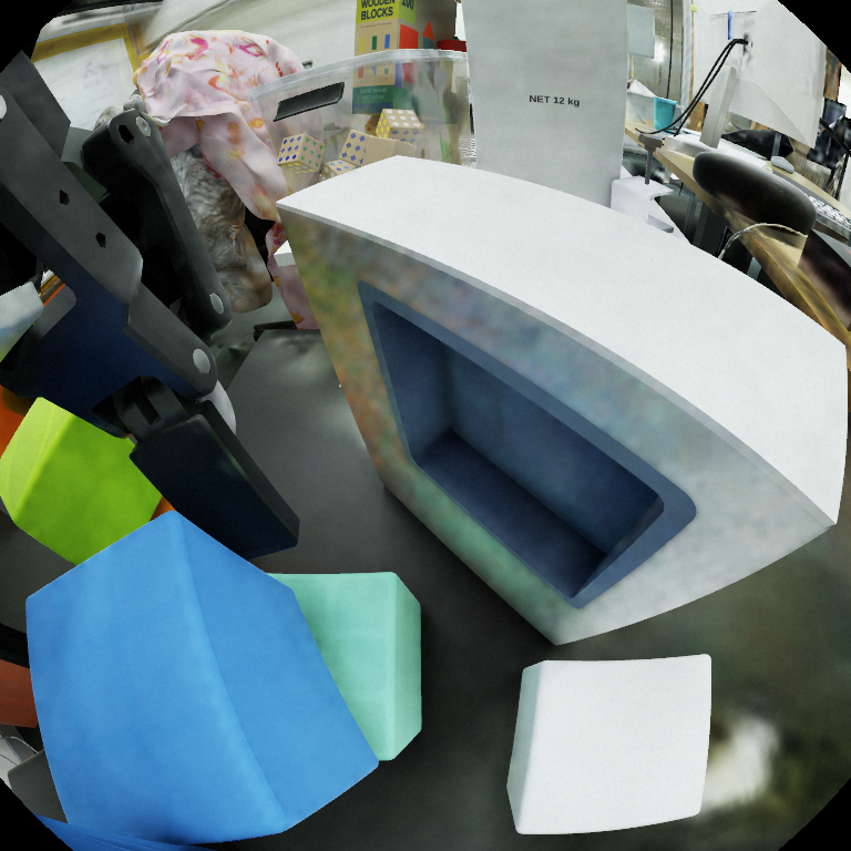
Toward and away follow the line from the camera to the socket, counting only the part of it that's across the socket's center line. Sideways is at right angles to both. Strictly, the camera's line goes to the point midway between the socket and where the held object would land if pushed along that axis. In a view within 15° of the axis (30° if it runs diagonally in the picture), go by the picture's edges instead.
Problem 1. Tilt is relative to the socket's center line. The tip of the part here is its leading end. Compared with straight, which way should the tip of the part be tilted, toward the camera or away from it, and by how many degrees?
Away from the camera, 4°

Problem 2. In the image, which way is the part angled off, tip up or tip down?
Tip down

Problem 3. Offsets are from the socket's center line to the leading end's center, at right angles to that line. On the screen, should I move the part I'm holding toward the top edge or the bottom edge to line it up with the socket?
top

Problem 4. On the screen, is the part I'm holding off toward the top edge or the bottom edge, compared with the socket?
bottom

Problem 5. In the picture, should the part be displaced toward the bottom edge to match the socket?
No

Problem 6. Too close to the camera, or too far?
Too far.

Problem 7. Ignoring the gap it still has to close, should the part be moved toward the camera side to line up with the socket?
Yes
